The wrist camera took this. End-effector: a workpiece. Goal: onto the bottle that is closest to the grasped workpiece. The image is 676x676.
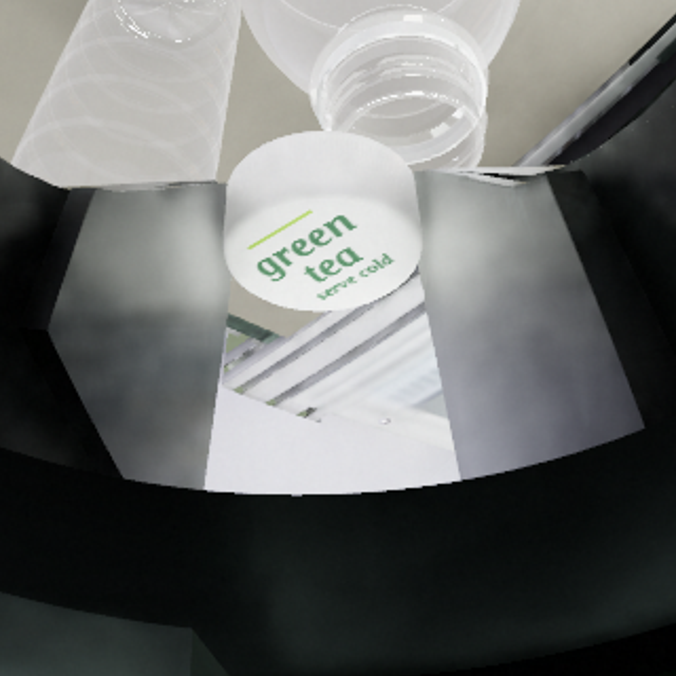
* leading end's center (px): (321, 199)
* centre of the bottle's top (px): (409, 150)
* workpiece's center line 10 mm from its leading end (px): (323, 247)
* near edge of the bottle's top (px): (407, 90)
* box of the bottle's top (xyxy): [333, 91, 484, 203]
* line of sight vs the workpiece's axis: 47°
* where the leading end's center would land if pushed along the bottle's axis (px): (321, 177)

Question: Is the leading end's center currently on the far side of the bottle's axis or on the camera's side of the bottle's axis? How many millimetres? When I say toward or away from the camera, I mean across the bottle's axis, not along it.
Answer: 4.5 mm to the far side

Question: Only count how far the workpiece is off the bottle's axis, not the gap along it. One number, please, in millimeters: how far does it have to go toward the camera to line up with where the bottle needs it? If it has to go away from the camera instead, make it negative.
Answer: +4.5 mm

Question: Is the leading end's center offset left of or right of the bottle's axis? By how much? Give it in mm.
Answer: 14.6 mm left

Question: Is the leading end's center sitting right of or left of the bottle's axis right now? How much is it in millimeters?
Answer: 14.6 mm left

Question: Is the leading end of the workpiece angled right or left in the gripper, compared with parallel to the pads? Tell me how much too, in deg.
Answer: 0°
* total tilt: 2°
